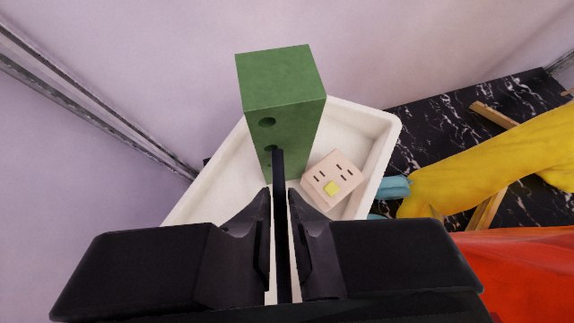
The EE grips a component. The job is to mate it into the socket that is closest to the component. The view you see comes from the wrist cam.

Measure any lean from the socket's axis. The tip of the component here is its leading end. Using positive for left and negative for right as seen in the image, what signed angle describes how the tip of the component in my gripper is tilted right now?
-9°
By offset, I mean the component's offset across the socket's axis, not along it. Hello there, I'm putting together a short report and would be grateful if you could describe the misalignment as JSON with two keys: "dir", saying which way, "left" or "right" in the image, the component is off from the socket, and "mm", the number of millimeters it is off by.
{"dir": "right", "mm": 4.5}
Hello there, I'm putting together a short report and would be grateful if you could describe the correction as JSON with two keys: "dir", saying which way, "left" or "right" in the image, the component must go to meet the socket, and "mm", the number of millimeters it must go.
{"dir": "left", "mm": 4.5}
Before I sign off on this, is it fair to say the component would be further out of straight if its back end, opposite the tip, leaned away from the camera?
Yes
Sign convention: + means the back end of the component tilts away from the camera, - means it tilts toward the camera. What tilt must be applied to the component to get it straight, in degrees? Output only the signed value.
-5
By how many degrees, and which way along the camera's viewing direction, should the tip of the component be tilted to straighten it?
5° away from the camera
